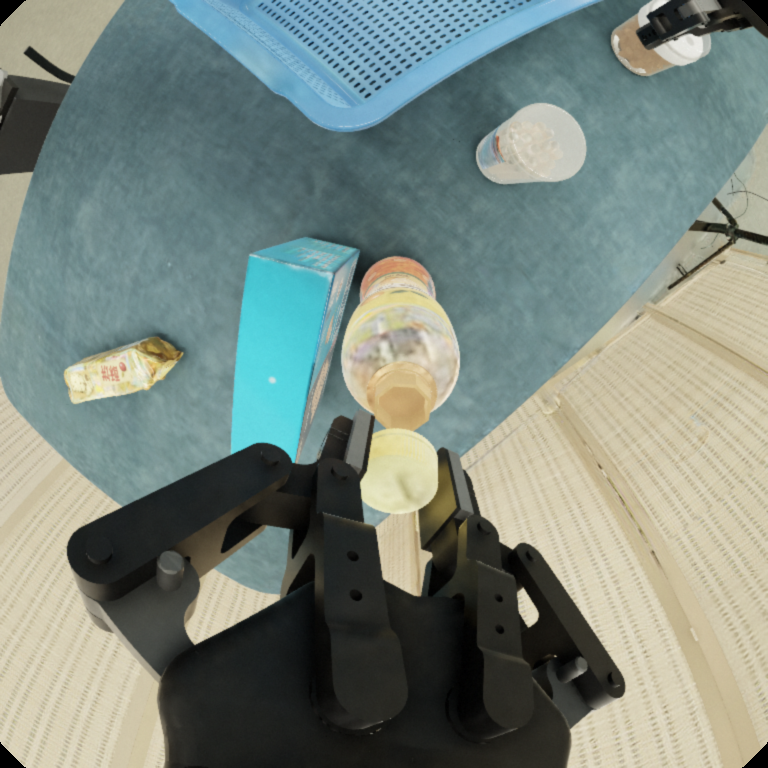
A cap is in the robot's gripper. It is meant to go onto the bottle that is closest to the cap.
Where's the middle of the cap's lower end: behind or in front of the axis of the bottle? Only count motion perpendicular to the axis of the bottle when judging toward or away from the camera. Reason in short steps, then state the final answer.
Leading end at (397, 461), bottle at (402, 408)
Gap along the axis ≈ 23.3 mm
Pushed straight on, it lands at (397, 427)
Its miss has a component of 18.1 px away from the viewer
Scale that way ≈ 2.0 px/mm
Offset = 18.1 / 2.0 = 9.0 mm
Answer: Behind
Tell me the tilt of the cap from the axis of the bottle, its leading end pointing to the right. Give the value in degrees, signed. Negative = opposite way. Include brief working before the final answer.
Leading end at (397, 461)
10 mm back along its center line: (395, 479)
If it were straight, that would be at (396, 478)
The difference has a component of 1.4 px to the left
At about 2.83 px/mm, that's 1.4 / 2.83 = 0.5 mm
Its tail end leans asin(0.5 / 10) = 3° that way, so its leading end points to the right
Answer: 3
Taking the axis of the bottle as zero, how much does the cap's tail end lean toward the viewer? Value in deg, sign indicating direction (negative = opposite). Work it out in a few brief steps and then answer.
Leading end at (397, 461)
10 mm back along its center line: (395, 479)
If it were straight, that would be at (396, 478)
The difference has a component of 0.3 px away from the viewer
At about 2.09 px/mm, that's 0.3 / 2.09 = 0.1 mm
Its tail end leans asin(0.1 / 10) = 1° that way, so its leading end points toward the viewer
Answer: -1
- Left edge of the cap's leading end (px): (357, 459)
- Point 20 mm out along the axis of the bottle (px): (402, 436)
